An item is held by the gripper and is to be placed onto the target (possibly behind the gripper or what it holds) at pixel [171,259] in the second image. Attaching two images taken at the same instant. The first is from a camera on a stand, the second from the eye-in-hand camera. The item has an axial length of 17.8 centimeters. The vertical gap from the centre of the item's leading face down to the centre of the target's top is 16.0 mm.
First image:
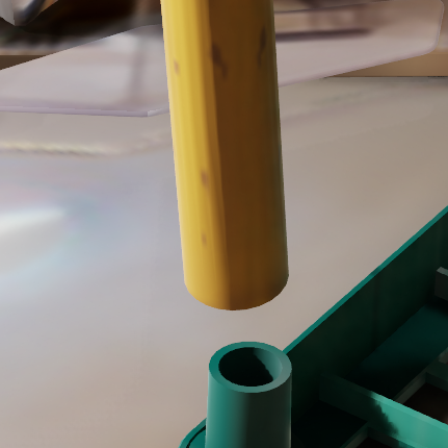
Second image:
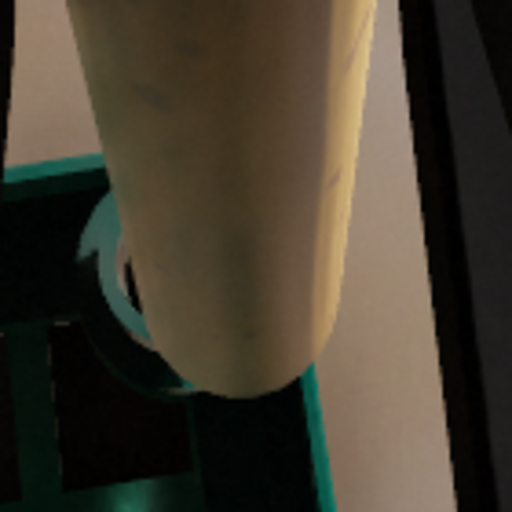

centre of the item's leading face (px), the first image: (236, 274)
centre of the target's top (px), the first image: (250, 366)
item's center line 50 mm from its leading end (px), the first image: (221, 63)
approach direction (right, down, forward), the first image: [-0.05, 0.78, 0.62]
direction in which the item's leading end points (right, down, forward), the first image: [0.02, 0.72, 0.69]
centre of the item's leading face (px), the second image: (239, 285)
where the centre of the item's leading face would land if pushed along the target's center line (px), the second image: (239, 294)
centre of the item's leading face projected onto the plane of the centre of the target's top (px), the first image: (234, 342)
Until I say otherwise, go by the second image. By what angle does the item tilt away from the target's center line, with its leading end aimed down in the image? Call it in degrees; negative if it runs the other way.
+7
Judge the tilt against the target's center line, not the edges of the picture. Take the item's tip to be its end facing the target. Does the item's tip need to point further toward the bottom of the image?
No
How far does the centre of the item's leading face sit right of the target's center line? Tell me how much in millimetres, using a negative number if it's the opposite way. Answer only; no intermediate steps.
+7.1
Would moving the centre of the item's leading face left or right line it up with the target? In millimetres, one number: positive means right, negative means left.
-7.1
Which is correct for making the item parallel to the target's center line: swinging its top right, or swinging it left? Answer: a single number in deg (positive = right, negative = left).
0
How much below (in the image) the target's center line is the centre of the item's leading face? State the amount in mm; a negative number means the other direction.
+3.2
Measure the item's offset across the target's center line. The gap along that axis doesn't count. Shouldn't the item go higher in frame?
Yes
